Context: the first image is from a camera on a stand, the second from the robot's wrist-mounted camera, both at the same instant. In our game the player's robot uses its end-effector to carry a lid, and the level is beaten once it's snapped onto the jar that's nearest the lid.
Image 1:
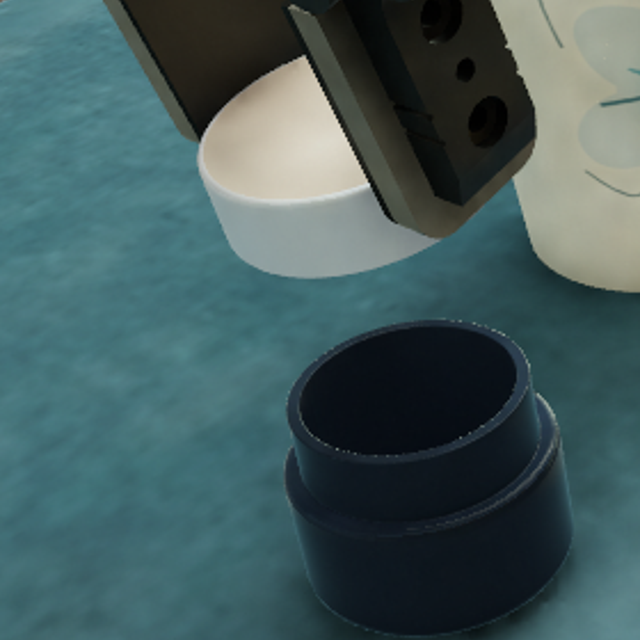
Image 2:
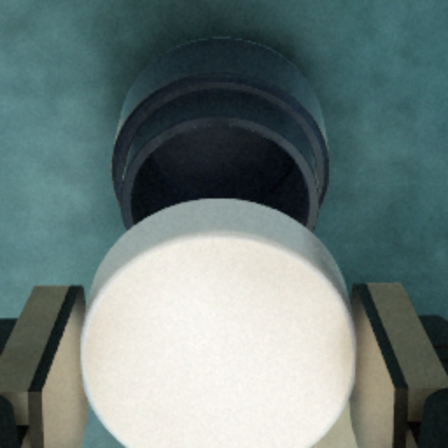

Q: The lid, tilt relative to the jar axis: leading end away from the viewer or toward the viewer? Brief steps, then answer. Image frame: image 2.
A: Leading end at x=218, y=319
10 mm back along its center line: x=218, y=353
If it were straight, that would be at x=217, y=361
The difference has a component of 7.3 px toward the viewer
At about 5.56 px/mm, that's 7.3 / 5.56 = 1.3 mm
Its tail end leans asin(1.3 / 10) = 7° that way, so its leading end points away from the viewer
So: Away
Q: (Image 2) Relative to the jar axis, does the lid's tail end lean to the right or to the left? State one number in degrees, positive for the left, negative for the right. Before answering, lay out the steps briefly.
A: Leading end at x=218, y=319
10 mm back along its center line: x=218, y=353
If it were straight, that would be at x=217, y=361
The difference has a component of 0.9 px to the right
At about 6.95 px/mm, that's 0.9 / 6.95 = 0.1 mm
Its tail end leans asin(0.1 / 10) = 1° that way, so its leading end points to the left
So: -1
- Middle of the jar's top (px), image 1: x=407, y=387
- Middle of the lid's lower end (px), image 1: x=365, y=187
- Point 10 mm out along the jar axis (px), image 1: x=395, y=330
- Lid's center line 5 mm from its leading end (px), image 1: x=354, y=157
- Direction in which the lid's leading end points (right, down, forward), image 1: [0.24, 0.78, 0.58]
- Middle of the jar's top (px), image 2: x=219, y=205
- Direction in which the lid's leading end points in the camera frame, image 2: [-0.01, -0.33, 0.94]
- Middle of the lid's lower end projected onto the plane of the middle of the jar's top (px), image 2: x=221, y=206
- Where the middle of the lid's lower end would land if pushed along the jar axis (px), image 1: x=407, y=386
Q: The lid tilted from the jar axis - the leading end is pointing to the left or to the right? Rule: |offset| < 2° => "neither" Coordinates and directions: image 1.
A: Right
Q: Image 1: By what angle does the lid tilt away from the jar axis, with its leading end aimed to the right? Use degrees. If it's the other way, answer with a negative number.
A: +7
